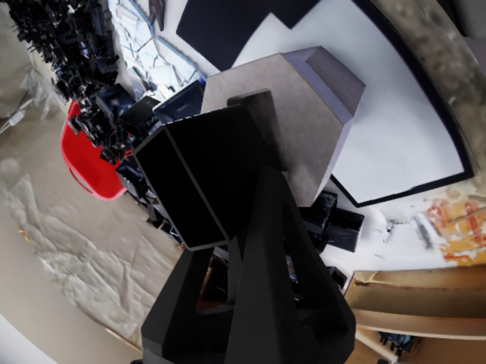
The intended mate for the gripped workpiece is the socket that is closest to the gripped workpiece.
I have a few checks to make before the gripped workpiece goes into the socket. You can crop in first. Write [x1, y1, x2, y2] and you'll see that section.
[130, 20, 320, 210]
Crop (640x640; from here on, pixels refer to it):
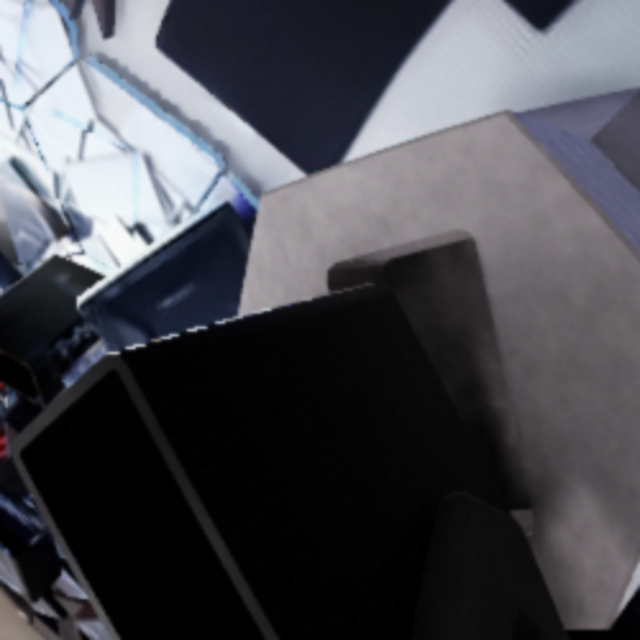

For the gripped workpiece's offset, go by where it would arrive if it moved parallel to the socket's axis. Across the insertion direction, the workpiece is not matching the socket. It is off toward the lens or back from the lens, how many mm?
Back from the lens, 5.8 mm.

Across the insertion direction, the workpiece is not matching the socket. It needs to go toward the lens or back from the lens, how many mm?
Toward the lens, 5.8 mm.

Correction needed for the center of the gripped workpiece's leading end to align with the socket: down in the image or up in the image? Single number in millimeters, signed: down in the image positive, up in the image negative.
-4.3

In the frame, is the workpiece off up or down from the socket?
down

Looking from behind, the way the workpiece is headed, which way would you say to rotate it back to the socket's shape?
Clockwise.

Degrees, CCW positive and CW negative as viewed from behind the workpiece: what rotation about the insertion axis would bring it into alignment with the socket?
-16°

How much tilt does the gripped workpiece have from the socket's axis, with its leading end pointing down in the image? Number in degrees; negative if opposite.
-4

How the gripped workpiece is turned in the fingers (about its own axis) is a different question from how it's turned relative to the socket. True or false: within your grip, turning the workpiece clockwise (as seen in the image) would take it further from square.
False

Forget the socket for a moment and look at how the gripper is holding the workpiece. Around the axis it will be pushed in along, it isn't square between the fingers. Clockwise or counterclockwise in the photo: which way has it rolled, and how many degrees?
counterclockwise, 5 degrees
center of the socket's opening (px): (427, 396)
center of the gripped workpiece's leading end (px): (397, 441)
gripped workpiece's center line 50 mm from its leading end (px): (163, 583)
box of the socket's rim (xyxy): [322, 225, 536, 547]
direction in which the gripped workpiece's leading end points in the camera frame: [0.48, -0.38, 0.79]
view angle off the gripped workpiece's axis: 32 degrees
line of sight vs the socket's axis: 30 degrees
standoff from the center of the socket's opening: 3.0 mm
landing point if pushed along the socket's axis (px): (407, 436)
